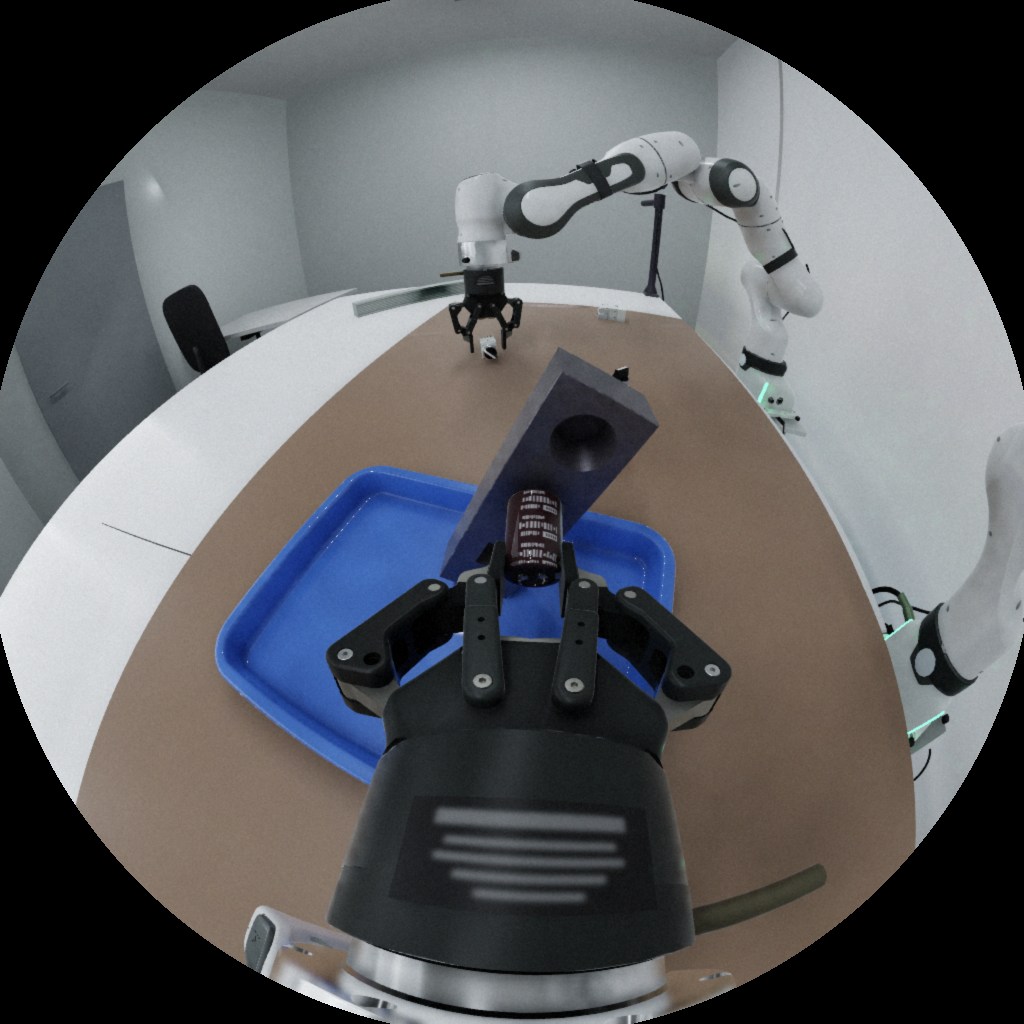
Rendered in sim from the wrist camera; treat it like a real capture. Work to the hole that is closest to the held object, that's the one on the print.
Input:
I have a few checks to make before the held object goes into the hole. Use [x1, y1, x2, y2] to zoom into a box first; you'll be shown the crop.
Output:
[450, 420, 640, 610]
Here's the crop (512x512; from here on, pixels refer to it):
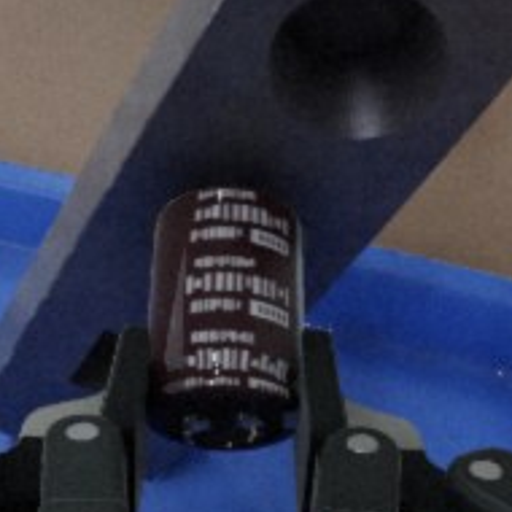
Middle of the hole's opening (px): (227, 242)
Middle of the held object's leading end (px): (228, 226)
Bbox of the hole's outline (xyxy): [149, 182, 307, 296]
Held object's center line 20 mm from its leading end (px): (226, 311)
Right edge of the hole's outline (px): (307, 246)
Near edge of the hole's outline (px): (230, 182)
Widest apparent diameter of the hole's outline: 159 px
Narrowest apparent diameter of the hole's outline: 114 px
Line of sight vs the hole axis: 44°
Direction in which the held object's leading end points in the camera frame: [0.06, -0.83, 0.55]
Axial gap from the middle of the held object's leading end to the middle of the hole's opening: 6 mm
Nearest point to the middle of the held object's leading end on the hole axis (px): (226, 263)
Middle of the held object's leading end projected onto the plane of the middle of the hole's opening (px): (229, 205)
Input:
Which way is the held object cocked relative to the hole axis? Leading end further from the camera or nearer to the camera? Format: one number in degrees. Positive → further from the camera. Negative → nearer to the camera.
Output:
-12
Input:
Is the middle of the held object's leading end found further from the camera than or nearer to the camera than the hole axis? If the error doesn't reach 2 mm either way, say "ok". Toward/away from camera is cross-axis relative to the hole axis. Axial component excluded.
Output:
Nearer
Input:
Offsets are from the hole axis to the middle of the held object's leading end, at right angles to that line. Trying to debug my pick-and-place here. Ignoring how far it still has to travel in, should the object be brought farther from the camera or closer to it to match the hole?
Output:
Farther
